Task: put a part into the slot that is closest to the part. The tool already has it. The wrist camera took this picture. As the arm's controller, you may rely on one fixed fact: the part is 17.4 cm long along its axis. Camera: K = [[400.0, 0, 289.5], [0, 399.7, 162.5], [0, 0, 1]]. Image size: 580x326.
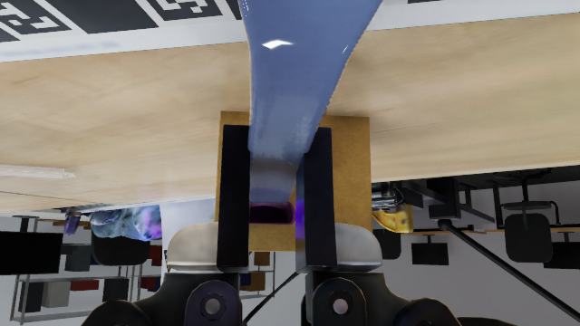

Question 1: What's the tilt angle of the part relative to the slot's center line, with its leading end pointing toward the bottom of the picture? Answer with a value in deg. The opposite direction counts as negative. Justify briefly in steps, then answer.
Leading end at (266, 200)
50 mm back along its center line: (273, 164)
If it were straight, that would be at (270, 179)
The difference has a component of 15.3 px toward the top of the picture
At about 3.2 px/mm, that's 15.3 / 3.2 = 4.8 mm
Its tail end leans asin(4.8 / 50) = 6° that way, so its leading end points toward the bottom of the picture
Answer: 6
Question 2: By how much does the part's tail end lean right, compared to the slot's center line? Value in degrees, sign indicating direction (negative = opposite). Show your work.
Leading end at (266, 200)
50 mm back along its center line: (273, 164)
If it were straight, that would be at (270, 179)
The difference has a component of 2.5 px right
At about 3.26 px/mm, that's 2.5 / 3.26 = 0.8 mm
Its tail end leans asin(0.8 / 50) = 1° that way, so its leading end points left
Answer: 1
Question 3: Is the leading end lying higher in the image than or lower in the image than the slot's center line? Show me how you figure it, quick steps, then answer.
Leading end at (266, 200), slot at (265, 210)
Gap along the axis ≈ 1.6 mm
Pushed straight in, it lands at (266, 200)
Its miss has a component of 9.6 px toward the top of the picture
Scale that way ≈ 2.32 px/mm
Offset = 9.6 / 2.32 = 4.1 mm
Answer: higher
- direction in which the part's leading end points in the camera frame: [-0.10, 0.31, 0.95]
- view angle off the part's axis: 13°
